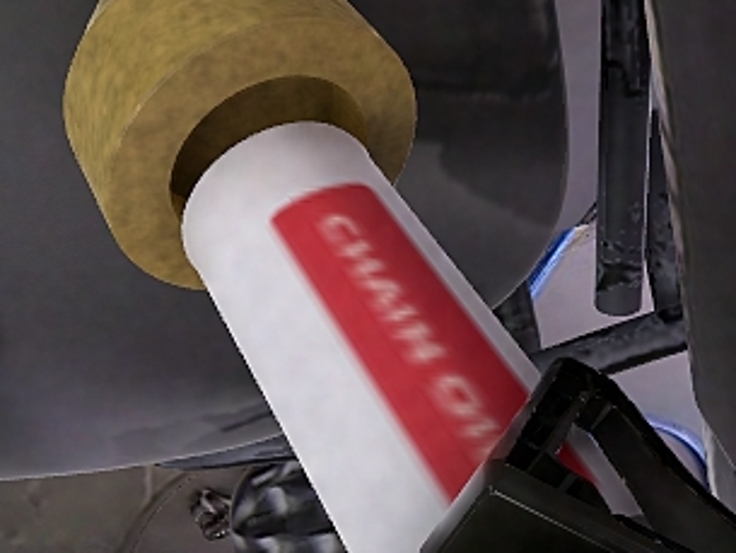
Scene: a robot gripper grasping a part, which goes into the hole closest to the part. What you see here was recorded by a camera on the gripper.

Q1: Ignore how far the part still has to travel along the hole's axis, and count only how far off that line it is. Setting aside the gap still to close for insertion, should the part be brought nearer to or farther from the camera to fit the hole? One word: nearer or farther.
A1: nearer
